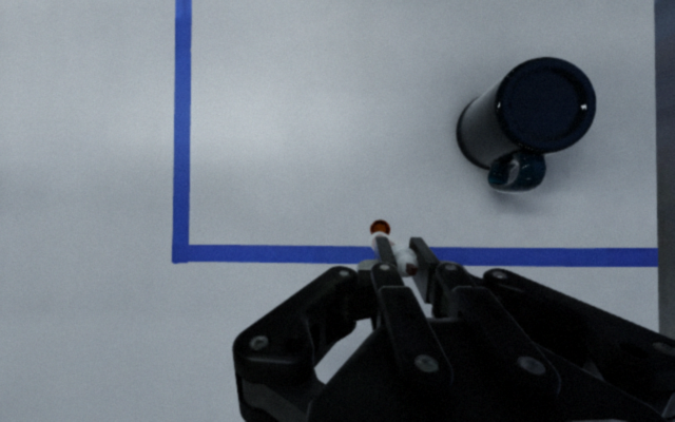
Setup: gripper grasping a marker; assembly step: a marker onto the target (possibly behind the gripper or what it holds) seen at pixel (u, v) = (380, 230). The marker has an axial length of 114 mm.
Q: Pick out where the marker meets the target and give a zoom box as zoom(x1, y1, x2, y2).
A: zoom(330, 180, 440, 290)
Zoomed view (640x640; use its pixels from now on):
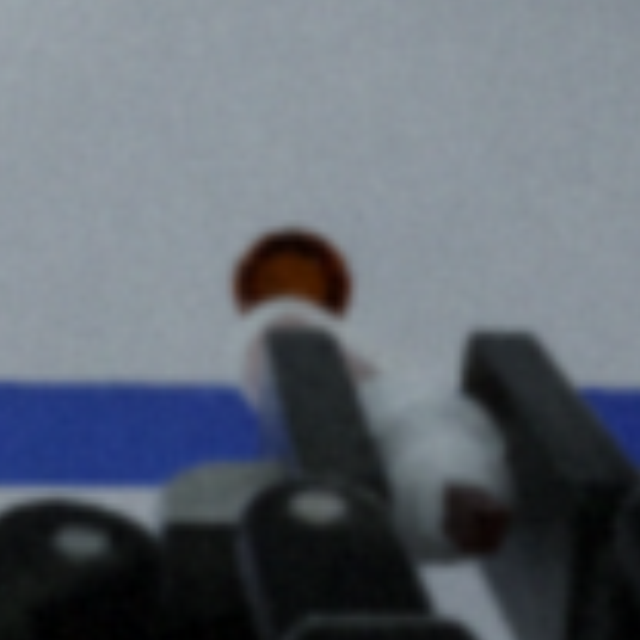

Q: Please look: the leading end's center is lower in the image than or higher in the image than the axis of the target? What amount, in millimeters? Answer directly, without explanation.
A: 9.8 mm lower

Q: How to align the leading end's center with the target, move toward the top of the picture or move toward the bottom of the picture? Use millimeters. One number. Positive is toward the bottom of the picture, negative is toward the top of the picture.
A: -9.8

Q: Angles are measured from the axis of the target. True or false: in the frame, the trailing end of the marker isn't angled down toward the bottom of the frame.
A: False

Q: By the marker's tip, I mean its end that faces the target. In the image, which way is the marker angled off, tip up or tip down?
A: Tip up

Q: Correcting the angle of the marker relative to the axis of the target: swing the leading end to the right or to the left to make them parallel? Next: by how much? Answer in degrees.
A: 3 deg right

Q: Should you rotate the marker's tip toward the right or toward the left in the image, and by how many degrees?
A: Toward the right, 3°

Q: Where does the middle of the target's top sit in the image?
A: (296, 289)

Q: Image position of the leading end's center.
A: (287, 355)

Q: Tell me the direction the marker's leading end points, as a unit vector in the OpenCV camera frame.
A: [0.01, -0.02, 1.00]

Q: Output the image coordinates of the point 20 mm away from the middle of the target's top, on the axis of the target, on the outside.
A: (310, 297)

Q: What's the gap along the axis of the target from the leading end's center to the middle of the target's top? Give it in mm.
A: Unclear when looking along the axis: probably 0 to 18 mm. A look from the side would settle it.

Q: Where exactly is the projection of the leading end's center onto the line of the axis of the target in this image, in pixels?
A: (299, 291)

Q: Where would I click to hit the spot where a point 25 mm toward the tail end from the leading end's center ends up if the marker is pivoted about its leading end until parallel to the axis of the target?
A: (305, 374)

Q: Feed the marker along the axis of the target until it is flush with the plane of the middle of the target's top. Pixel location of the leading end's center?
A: (284, 353)
